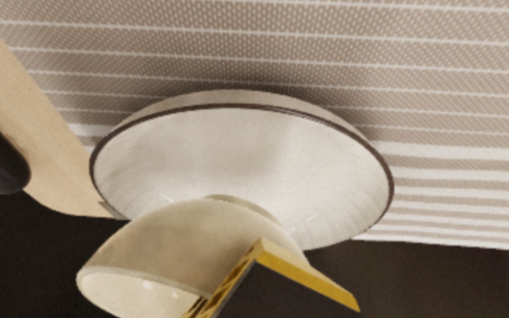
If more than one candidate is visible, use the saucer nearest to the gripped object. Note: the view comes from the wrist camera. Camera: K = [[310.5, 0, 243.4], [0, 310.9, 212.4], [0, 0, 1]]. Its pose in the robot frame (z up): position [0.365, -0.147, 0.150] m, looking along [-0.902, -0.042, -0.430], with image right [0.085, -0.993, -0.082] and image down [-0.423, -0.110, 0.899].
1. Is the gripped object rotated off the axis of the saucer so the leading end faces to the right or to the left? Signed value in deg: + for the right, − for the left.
13
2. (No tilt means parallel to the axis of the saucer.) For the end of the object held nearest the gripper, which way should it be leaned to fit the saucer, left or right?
right
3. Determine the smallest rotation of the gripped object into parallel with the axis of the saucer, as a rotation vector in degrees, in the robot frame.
[13, -7, 0]
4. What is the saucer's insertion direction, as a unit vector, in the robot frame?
[0.00, 0.00, -1.00]
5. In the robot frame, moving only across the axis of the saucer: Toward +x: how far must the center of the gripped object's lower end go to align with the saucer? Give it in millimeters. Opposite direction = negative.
-8.6
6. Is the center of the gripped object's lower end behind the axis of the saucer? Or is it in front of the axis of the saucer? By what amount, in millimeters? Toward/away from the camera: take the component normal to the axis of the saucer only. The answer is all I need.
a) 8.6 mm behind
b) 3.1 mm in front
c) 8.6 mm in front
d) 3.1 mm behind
c
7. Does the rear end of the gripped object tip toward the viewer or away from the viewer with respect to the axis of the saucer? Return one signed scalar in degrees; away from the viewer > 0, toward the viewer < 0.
-7
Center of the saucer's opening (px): (239,206)
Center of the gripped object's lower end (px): (238,223)
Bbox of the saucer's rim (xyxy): [99, 108, 384, 251]
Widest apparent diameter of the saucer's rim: 288 px
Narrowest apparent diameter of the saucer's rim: 140 px
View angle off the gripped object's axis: 60°
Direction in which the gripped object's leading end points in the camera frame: [0.30, -0.79, 0.53]
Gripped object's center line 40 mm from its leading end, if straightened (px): (232,290)
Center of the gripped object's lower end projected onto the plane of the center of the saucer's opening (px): (241,200)
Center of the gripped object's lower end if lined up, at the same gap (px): (237,228)
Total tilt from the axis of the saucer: 15°
